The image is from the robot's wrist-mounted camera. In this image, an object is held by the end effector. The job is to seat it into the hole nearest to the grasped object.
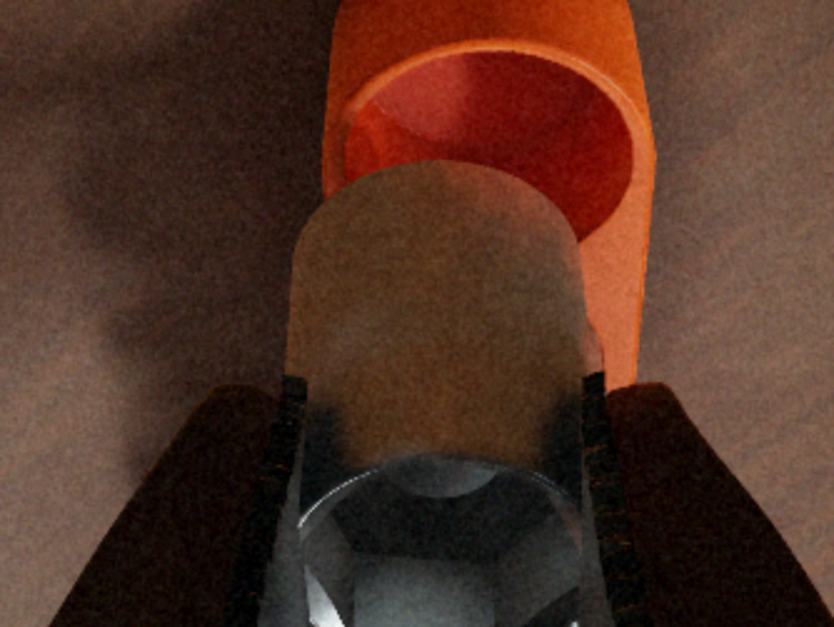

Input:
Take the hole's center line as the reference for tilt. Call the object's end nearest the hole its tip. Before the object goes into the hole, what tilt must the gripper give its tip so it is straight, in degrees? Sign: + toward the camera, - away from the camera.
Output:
+3°
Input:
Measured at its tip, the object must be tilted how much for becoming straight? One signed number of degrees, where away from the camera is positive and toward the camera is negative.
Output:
-3°
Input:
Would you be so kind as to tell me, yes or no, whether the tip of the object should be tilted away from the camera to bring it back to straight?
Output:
No
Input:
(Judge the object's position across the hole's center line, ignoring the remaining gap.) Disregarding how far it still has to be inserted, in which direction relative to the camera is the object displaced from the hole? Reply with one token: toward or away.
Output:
away
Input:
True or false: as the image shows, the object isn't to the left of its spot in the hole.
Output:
False
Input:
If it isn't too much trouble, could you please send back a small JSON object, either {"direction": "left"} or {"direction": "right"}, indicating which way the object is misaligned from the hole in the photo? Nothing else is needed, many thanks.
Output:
{"direction": "left"}
